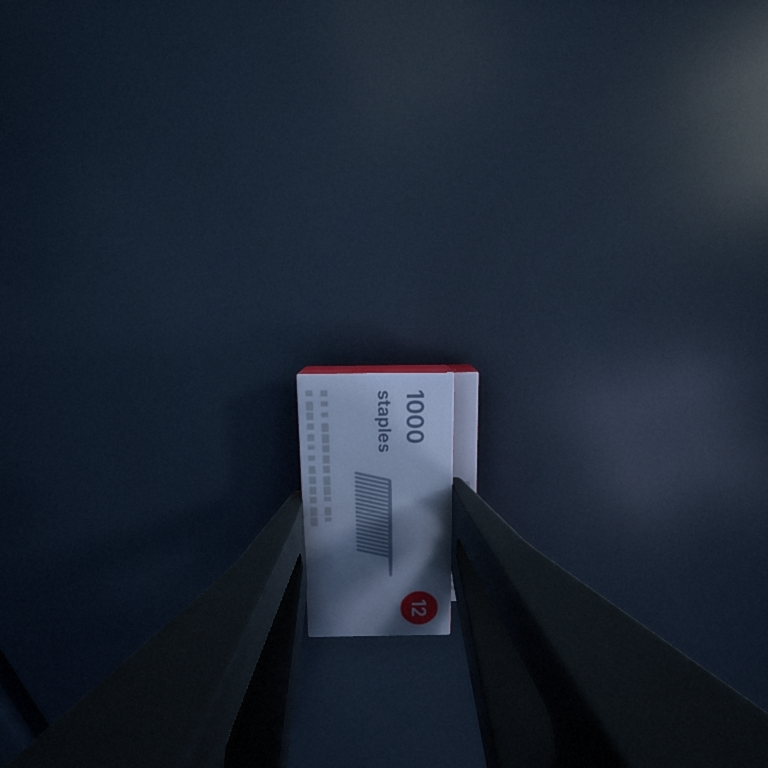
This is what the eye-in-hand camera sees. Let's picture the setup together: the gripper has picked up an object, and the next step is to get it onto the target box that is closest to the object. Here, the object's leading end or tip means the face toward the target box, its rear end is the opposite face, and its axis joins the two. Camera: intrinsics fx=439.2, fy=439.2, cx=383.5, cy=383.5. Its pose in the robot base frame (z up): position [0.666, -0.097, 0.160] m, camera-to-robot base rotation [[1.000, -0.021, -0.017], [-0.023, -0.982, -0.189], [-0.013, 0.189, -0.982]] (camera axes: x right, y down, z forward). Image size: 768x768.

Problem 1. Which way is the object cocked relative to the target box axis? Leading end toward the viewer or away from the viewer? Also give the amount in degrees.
1 deg away

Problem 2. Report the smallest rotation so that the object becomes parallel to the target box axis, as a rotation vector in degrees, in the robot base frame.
[1, -1, 0]

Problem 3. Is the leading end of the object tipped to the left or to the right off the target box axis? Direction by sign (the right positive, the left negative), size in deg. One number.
-1

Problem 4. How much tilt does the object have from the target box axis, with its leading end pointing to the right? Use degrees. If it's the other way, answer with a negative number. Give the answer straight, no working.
-1

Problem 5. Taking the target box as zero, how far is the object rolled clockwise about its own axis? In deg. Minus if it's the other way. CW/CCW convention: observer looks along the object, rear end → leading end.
1

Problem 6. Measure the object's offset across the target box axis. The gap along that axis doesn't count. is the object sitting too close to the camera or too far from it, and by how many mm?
too close to the camera, 2 mm

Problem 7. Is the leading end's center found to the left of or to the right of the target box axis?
left

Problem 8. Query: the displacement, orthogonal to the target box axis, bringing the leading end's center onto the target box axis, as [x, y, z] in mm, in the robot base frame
[9.0, -2.5, 0.0]
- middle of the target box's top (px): x=410, y=494
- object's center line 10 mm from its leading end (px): x=377, y=506
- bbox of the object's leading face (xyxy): [305, 364, 446, 604]
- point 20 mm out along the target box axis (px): x=415, y=532
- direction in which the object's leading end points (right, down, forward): [-0.01, -0.17, 0.99]
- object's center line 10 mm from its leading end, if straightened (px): x=376, y=507
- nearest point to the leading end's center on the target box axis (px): x=411, y=498
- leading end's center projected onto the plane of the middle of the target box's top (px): x=377, y=486
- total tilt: 2 deg
